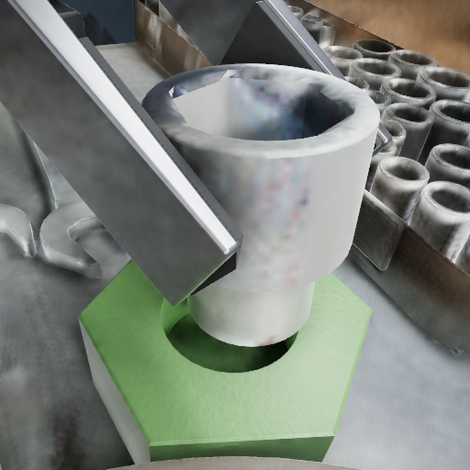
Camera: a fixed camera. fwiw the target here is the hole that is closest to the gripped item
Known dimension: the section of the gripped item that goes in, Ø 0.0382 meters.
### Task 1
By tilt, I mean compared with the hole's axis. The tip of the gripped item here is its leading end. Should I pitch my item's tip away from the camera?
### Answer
Yes.

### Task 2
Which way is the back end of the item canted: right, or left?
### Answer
It's canted left.

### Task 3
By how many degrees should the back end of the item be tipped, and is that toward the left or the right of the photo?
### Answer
4°, toward the right.

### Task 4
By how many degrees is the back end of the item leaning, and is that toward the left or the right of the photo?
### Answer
4°, toward the left.

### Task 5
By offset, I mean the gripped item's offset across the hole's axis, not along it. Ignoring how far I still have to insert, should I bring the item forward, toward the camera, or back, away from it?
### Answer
I should bring it forward.

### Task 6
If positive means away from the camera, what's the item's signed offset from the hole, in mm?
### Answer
+3.8 mm

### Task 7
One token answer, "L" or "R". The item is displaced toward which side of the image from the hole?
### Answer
R

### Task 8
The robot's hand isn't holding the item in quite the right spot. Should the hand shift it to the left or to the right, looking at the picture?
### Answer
It should shift it to the left.
